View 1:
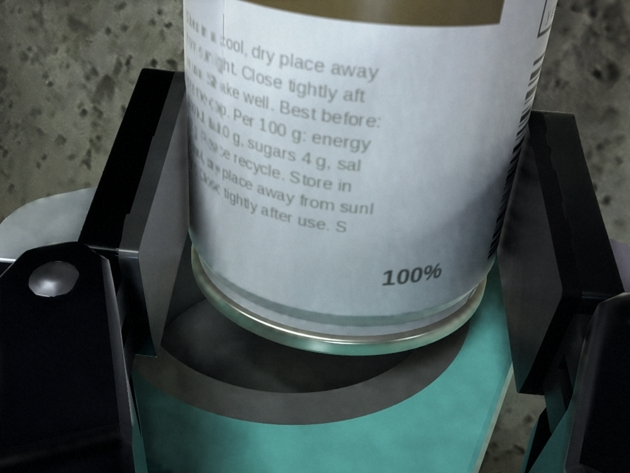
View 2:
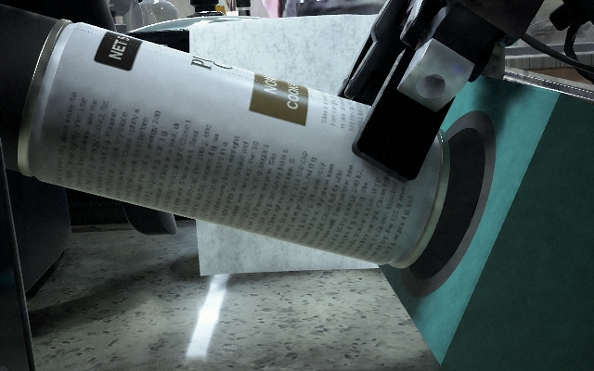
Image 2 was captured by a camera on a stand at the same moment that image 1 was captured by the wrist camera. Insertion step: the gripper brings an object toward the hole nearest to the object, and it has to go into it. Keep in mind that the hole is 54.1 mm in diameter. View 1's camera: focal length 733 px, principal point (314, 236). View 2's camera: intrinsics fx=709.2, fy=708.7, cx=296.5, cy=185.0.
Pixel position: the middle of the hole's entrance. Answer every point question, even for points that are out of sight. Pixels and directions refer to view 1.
(288, 280)
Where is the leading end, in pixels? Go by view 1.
(338, 260)
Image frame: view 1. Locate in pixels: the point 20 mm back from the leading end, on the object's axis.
(349, 158)
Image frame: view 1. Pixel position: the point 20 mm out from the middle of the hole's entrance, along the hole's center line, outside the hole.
(293, 187)
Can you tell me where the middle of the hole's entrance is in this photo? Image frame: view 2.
(442, 203)
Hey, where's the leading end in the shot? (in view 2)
(417, 197)
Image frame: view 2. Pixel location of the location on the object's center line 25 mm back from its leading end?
(350, 179)
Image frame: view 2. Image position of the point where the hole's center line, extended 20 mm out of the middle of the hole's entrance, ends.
(389, 184)
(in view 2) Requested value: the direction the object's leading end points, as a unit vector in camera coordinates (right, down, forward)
[0.95, 0.25, 0.18]
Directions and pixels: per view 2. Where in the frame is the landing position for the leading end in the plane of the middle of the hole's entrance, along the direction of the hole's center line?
(433, 203)
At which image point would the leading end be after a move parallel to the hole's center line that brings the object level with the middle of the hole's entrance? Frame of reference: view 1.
(335, 287)
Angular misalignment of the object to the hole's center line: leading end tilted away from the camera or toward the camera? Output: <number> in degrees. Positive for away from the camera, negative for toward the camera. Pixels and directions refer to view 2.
1
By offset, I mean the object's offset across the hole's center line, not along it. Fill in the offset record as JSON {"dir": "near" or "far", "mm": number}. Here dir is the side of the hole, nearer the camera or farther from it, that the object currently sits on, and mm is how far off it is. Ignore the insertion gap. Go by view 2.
{"dir": "far", "mm": 8.6}
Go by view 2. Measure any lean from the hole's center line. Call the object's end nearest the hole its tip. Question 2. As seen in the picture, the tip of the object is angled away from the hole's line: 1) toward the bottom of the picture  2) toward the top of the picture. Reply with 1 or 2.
2
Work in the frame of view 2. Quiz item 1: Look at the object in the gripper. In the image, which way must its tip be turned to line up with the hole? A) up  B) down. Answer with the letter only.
B
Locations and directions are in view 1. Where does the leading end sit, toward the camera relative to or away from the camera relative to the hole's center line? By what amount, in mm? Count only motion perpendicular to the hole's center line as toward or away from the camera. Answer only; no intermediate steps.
1.1 mm toward
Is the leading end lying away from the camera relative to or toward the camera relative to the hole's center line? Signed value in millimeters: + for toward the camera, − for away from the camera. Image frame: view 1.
1.1
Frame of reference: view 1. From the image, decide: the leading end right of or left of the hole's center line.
Right
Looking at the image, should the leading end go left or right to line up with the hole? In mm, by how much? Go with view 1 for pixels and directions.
8.6 mm left
